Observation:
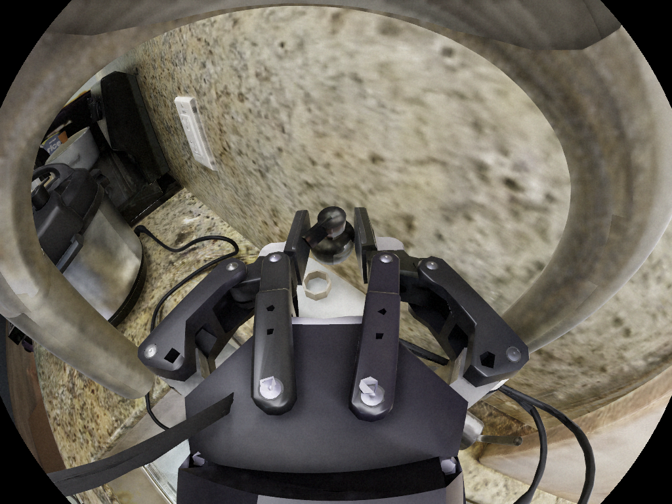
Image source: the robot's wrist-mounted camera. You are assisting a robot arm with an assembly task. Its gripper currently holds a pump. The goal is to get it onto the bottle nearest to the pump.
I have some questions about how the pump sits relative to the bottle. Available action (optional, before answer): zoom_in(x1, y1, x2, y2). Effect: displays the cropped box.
zoom_in(260, 180, 400, 320)
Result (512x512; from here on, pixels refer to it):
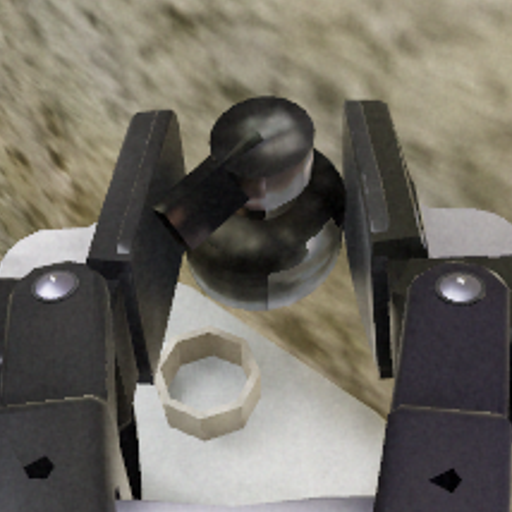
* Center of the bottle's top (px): [205, 370]
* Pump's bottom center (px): [263, 244]
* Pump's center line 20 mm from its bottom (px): [262, 176]
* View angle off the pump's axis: 29 degrees
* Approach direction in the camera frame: [0.01, 0.61, 0.79]
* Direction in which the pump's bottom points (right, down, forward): [0.00, 0.46, 0.89]
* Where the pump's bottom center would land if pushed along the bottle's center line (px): [267, 339]
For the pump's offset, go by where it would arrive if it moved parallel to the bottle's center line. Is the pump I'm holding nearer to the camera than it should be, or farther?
It's farther than it should be.
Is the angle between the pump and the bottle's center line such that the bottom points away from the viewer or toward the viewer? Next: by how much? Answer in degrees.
10 degrees away
